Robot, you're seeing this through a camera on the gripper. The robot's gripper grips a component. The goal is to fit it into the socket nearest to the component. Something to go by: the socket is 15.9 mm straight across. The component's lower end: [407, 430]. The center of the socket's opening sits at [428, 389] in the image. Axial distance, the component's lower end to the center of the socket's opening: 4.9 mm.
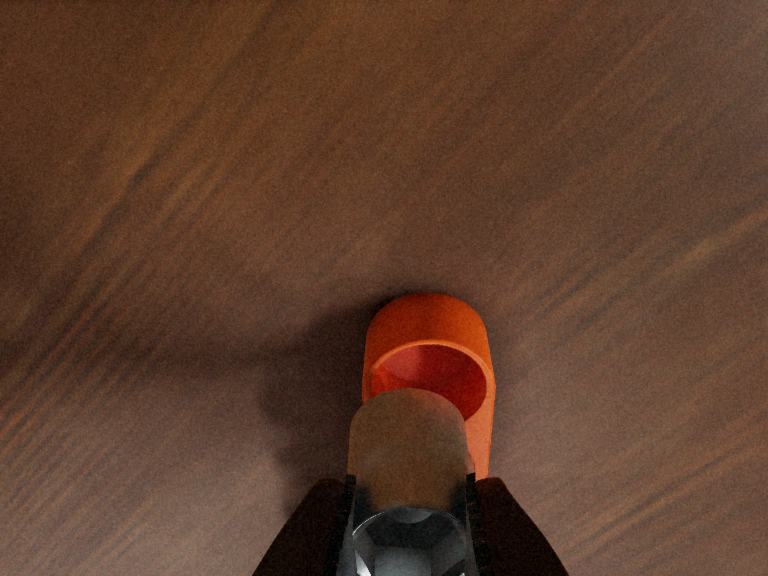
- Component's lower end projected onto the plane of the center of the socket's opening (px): [407, 405]
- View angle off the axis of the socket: 42 degrees

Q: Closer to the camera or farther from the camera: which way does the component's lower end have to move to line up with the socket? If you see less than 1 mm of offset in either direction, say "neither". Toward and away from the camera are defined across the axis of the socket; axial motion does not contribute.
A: Closer

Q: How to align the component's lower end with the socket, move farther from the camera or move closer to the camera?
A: Closer

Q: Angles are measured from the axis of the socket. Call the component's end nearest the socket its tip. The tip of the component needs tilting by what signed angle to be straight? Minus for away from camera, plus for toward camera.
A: +3°

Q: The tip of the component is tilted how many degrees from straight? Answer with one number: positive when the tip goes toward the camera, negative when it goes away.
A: -3°

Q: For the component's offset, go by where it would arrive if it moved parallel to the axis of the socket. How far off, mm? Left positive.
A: 3.0 mm
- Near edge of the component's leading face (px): [406, 385]
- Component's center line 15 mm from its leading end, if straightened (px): [409, 518]

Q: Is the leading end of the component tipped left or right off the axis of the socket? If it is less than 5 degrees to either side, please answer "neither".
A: neither

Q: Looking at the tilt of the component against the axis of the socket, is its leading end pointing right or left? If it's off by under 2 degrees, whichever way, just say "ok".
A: ok
